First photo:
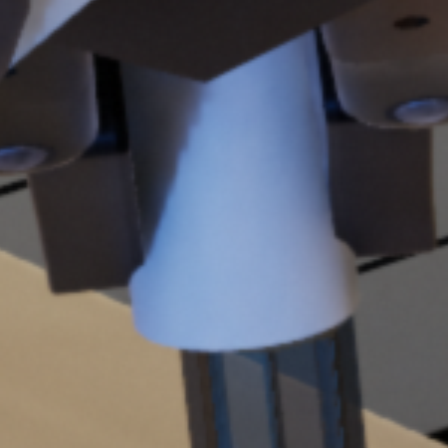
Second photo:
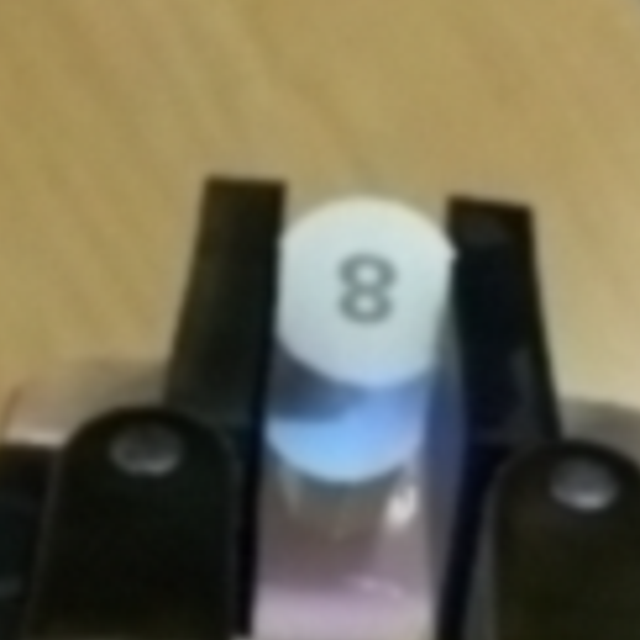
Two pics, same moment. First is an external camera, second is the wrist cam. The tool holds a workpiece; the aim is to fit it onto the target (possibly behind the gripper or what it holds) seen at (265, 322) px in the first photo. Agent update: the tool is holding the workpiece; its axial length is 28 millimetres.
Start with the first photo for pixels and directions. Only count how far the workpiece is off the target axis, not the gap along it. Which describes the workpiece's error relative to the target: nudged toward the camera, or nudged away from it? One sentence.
It's nudged away from the camera.
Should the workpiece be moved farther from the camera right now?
No
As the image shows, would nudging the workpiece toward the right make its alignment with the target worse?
No
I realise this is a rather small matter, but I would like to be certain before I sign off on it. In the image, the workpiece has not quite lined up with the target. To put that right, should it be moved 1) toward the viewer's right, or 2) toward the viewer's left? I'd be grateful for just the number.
1
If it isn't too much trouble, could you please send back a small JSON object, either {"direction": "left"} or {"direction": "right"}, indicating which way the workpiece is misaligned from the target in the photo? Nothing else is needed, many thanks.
{"direction": "left"}
